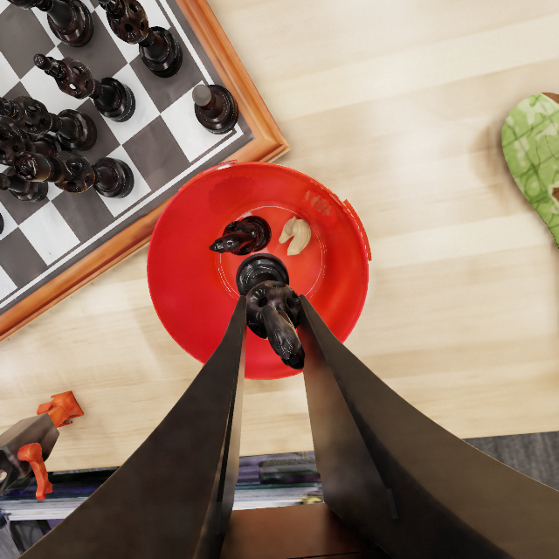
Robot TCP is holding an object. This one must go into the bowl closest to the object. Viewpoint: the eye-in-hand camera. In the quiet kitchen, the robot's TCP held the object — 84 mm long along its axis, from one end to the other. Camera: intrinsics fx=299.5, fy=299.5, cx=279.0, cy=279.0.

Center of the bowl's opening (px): (254, 279)
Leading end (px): (262, 278)
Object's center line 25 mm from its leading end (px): (266, 293)
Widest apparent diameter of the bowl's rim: 219 px
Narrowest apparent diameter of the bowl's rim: 210 px
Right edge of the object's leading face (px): (288, 277)
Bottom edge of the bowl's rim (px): (256, 378)
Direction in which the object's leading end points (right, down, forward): [-0.15, -0.30, 0.94]
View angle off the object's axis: 18°
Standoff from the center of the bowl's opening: 6 mm
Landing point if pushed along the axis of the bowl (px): (263, 276)
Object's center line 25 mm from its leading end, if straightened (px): (255, 289)

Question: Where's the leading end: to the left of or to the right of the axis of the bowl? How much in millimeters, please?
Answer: 6 mm right

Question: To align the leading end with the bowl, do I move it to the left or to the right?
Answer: Left

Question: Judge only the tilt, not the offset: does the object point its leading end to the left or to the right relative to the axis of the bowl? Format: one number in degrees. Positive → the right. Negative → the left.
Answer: -14

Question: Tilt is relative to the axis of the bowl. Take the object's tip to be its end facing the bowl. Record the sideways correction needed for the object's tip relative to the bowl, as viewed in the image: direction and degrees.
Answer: Right, 14°

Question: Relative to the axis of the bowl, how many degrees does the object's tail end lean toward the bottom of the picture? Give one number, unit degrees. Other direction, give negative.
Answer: 4

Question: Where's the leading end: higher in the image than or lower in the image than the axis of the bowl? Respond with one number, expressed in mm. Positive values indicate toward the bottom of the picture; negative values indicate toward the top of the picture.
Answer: -2

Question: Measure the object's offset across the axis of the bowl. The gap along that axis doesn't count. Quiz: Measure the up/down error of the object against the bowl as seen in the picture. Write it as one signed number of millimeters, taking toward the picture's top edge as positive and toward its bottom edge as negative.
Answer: +2 mm
